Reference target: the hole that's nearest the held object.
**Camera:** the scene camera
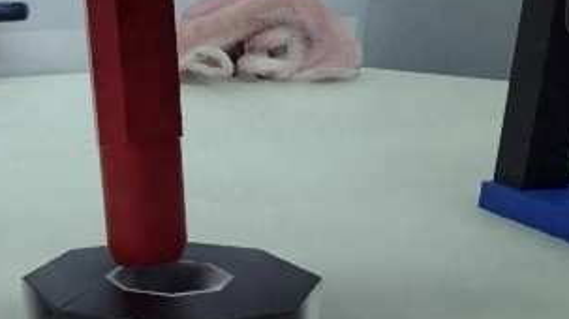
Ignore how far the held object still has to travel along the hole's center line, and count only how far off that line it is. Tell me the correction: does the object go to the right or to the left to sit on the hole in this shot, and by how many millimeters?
To the right, 3.2 millimeters
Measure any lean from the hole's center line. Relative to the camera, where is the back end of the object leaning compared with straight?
Away from the camera
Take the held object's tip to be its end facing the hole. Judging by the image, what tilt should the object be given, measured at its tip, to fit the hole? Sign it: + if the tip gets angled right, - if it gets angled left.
-6°
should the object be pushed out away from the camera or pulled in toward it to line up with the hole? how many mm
pulled in toward the camera, 3.3 mm
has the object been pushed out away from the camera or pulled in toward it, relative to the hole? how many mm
pushed out away from the camera, 3.3 mm
